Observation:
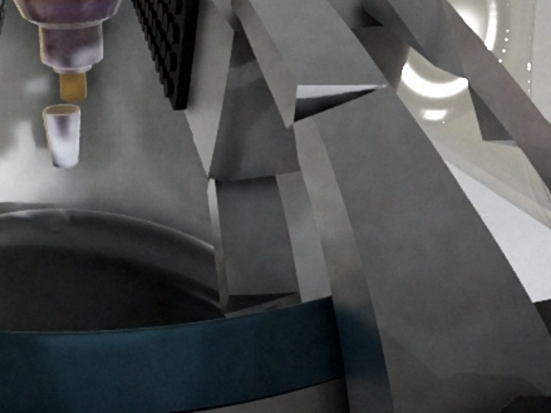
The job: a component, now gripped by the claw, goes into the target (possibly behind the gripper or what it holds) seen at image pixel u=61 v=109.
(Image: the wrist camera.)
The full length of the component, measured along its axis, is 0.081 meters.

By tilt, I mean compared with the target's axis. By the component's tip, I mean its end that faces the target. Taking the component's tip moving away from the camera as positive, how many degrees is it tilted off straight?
7°
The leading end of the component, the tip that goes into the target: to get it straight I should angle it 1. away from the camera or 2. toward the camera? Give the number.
2
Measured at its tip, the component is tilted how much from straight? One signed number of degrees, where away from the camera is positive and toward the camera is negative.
+7°
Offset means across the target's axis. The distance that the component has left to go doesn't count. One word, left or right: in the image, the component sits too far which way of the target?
right
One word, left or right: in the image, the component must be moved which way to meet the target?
left
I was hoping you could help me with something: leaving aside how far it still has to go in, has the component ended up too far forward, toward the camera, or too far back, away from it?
back
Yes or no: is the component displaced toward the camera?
No
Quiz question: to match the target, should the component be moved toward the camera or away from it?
Toward it
